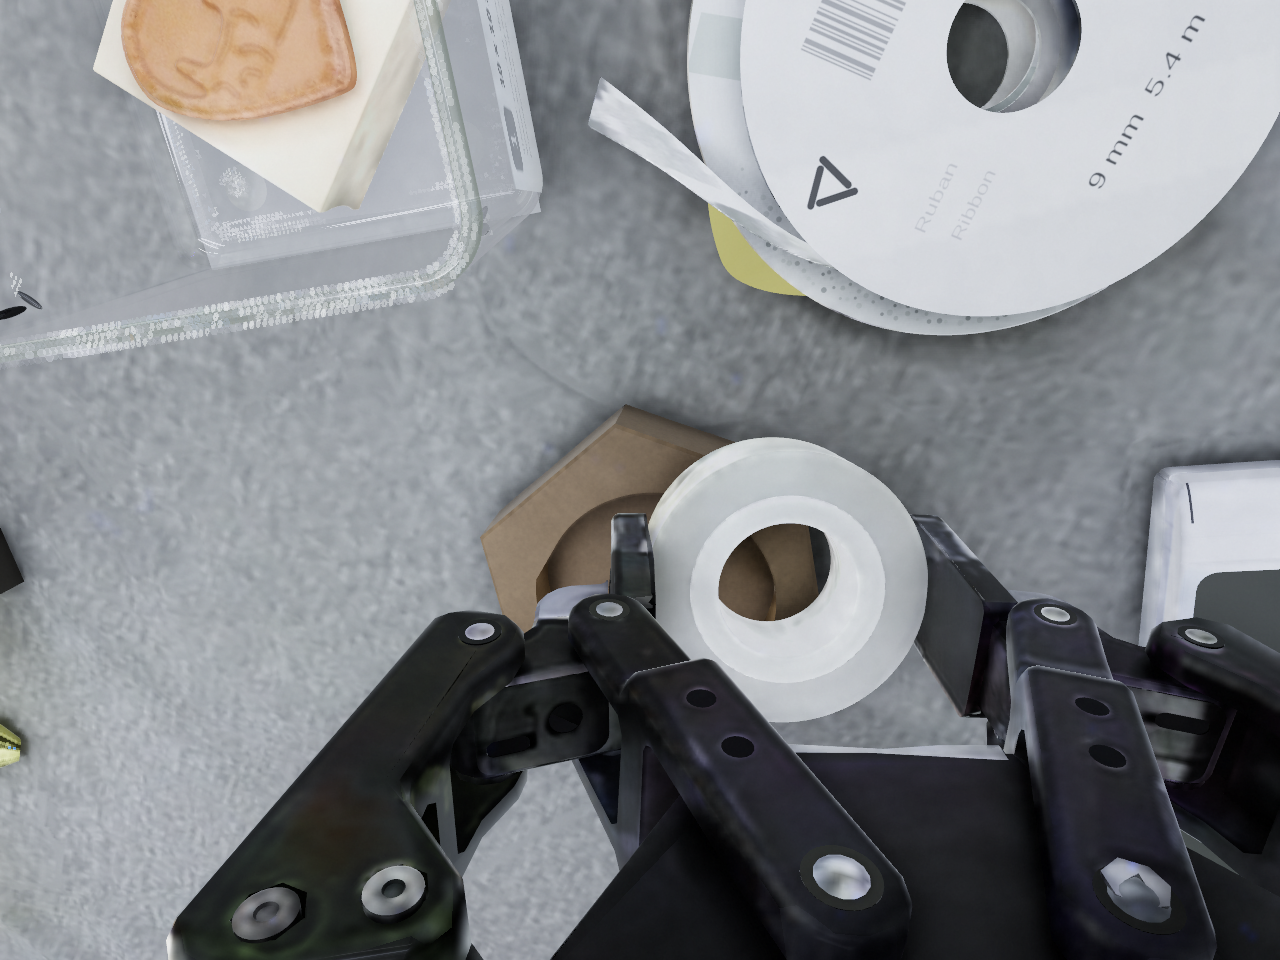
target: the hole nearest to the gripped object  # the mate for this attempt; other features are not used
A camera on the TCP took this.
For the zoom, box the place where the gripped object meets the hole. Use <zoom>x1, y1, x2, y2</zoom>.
<zoom>350, 170, 1060, 880</zoom>
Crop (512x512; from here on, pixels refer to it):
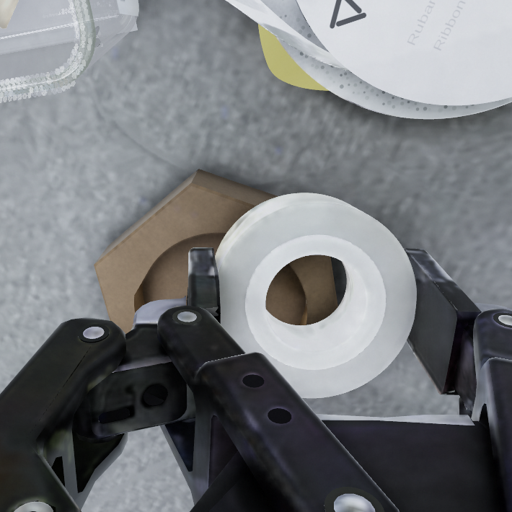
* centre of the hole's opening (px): (219, 310)
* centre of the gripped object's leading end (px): (298, 283)
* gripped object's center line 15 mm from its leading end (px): (308, 298)
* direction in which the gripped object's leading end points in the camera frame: [-0.03, -0.18, 0.98]
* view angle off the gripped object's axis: 19 deg
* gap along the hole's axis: 10.5 mm
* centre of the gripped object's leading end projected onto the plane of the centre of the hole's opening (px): (297, 268)
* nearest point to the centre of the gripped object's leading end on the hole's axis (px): (215, 326)

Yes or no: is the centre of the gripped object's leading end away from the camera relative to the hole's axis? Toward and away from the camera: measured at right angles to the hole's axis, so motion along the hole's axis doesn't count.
no

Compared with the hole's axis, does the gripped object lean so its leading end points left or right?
left

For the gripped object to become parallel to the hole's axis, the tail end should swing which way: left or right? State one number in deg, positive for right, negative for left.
-8

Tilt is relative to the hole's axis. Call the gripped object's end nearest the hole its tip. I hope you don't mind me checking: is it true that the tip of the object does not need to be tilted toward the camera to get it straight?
No

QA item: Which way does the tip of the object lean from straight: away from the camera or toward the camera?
The tip leans 11° away from the camera.

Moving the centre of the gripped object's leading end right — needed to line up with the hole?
no
